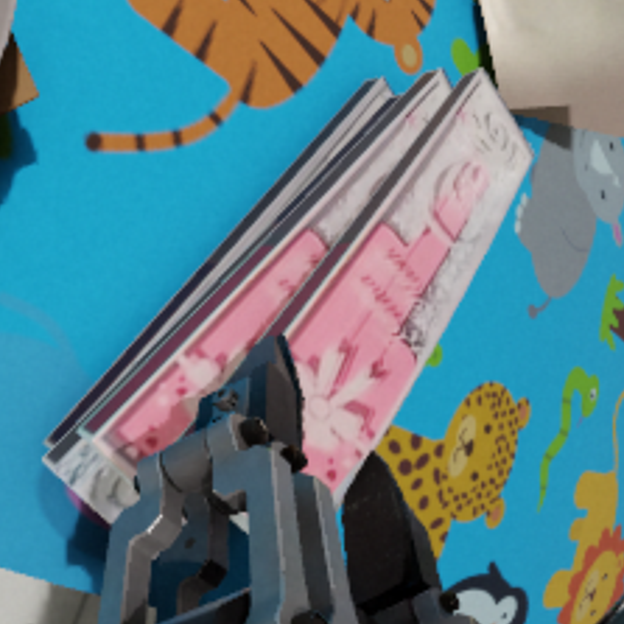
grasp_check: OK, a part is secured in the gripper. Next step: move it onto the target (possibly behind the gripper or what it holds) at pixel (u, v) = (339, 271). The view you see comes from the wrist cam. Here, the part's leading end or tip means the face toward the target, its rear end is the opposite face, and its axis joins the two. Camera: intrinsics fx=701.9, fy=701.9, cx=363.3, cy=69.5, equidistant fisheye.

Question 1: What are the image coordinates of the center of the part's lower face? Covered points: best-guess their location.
[390, 271]

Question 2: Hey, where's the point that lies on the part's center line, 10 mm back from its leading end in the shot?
[412, 267]

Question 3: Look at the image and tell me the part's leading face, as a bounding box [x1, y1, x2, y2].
[162, 75, 514, 559]

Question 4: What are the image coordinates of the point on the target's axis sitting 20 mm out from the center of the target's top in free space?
[381, 273]

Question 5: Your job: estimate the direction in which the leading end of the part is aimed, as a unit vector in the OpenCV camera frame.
[-0.70, 0.33, 0.63]

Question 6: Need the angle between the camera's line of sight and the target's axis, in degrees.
44

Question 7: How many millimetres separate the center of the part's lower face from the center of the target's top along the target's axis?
15.1 mm

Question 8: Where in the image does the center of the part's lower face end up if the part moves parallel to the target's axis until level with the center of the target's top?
[359, 270]

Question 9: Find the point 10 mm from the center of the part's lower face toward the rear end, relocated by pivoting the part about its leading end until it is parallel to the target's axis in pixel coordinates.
[412, 272]

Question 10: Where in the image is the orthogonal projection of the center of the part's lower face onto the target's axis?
[370, 272]

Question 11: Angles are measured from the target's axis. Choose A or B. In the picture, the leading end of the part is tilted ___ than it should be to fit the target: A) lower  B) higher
A

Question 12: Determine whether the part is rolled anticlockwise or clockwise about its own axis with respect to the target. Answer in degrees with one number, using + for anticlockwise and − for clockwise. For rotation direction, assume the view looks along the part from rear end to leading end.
-1

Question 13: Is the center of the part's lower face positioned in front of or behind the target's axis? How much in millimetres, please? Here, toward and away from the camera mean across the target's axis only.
9.9 mm behind

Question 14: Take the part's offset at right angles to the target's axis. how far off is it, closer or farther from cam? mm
farther, 9.9 mm
